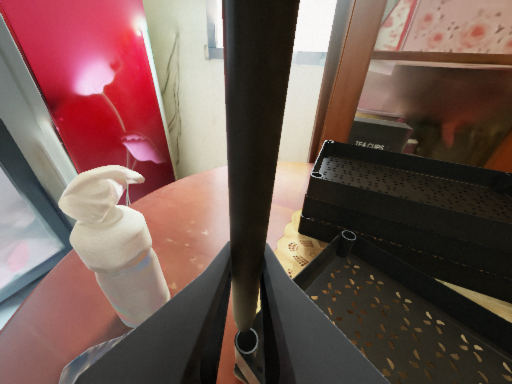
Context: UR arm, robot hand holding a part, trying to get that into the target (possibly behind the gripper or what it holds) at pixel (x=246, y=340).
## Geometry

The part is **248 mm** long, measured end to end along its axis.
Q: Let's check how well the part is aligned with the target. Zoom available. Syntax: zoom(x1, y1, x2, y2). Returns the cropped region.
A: zoom(200, 270, 300, 370)
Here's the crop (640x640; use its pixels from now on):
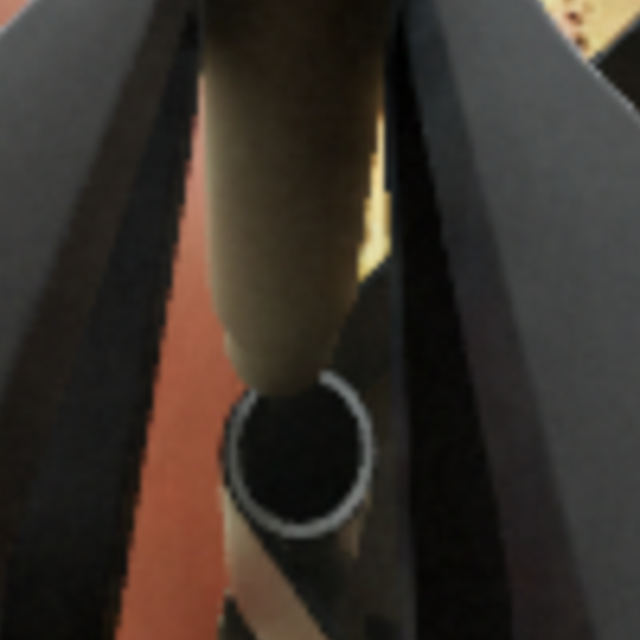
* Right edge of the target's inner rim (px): (360, 452)
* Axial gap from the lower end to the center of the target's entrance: 6.3 mm
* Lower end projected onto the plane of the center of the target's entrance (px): (279, 358)
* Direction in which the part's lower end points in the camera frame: [-0.06, 0.78, 0.62]
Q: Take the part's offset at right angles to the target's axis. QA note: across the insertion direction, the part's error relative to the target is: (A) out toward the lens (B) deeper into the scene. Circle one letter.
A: B
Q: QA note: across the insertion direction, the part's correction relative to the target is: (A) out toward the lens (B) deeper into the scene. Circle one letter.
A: A
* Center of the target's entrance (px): (300, 448)
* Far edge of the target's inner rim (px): (304, 381)
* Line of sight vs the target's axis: 20.6 degrees
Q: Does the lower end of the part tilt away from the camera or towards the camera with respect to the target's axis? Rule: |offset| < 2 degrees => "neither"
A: Away
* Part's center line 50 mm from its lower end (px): (291, 134)
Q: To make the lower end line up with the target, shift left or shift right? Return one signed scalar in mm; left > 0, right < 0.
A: -3.3
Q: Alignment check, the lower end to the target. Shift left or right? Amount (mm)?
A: Right, 3.3 mm
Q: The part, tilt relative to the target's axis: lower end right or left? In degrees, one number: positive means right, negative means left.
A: 0.1
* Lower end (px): (280, 333)
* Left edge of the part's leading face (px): (224, 329)
